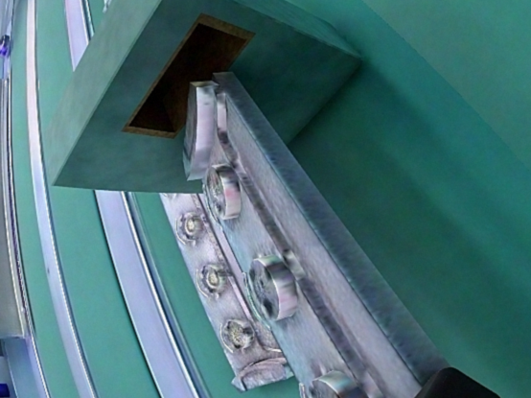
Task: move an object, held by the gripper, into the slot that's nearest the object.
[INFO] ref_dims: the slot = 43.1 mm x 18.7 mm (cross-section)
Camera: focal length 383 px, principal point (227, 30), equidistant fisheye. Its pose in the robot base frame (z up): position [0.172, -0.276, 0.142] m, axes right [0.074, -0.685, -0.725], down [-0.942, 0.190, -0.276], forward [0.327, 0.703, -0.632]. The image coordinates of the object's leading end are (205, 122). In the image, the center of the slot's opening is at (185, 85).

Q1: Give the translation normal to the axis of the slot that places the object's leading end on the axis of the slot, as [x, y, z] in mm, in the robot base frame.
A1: [5.9, -6.9, 11.9]
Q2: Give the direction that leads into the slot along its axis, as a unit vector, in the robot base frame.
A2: [0.76, 0.65, 0.00]
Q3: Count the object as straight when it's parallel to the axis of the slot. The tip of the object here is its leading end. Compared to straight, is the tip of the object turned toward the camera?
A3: No
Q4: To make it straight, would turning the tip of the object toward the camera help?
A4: Yes
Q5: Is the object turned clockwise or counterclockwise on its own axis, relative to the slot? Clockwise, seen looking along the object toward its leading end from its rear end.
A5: counterclockwise
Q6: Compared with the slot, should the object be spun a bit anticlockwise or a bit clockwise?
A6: clockwise
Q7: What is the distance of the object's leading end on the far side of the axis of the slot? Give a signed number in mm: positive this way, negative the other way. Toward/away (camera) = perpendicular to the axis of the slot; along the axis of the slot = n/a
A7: 15
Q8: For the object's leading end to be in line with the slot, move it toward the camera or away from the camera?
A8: toward
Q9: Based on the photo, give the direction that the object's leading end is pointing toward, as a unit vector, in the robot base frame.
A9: [0.64, 0.75, -0.17]
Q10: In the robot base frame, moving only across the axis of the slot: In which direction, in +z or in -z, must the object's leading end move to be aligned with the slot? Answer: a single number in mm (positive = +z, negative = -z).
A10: 12
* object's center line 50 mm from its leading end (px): (269, 244)
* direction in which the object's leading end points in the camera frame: [-0.35, -0.41, 0.84]
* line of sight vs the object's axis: 42°
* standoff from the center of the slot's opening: 6 mm
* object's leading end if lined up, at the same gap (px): (191, 97)
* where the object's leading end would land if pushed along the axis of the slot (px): (199, 110)
